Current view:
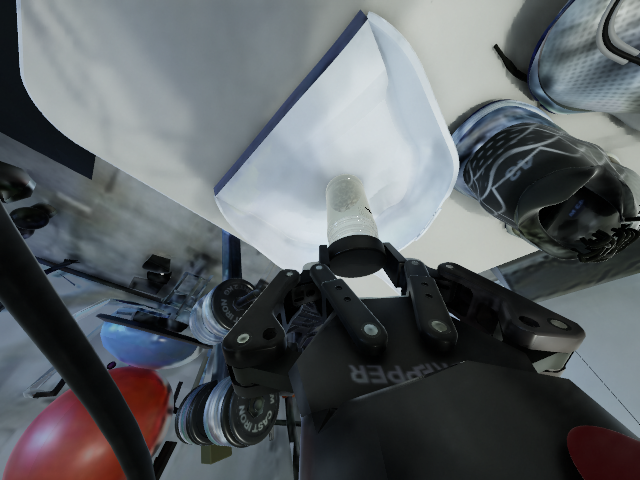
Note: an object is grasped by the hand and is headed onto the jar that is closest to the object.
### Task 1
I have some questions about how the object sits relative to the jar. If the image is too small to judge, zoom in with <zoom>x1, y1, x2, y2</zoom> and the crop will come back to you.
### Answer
<zoom>300, 200, 400, 300</zoom>
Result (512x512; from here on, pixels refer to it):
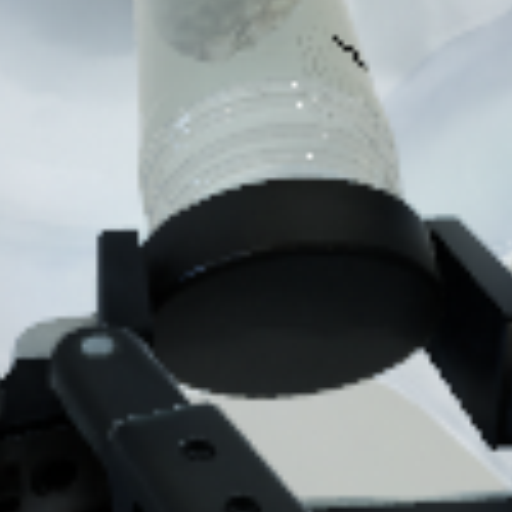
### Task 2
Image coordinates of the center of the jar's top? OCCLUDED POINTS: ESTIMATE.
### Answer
(278, 246)
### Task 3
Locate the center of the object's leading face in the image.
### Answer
(278, 266)
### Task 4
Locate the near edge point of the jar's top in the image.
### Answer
(262, 153)
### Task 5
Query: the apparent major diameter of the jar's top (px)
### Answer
250
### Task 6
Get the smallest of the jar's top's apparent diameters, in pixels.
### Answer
171
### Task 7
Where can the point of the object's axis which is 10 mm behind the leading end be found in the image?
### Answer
(286, 317)
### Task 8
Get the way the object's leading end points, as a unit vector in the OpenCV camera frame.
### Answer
[-0.03, -0.80, 0.60]
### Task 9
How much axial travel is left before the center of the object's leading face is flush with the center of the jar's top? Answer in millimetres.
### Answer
5.5 mm
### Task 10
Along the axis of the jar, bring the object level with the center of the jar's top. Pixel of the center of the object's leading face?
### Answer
(274, 243)
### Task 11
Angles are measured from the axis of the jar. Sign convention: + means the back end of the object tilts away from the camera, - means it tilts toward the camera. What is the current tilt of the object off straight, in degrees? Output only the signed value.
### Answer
+10.4
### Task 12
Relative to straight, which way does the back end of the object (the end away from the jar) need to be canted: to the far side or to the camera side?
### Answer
Camera side
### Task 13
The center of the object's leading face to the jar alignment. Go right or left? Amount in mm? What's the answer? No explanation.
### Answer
0.6 mm right
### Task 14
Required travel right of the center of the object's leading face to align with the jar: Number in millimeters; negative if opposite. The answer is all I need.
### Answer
0.6
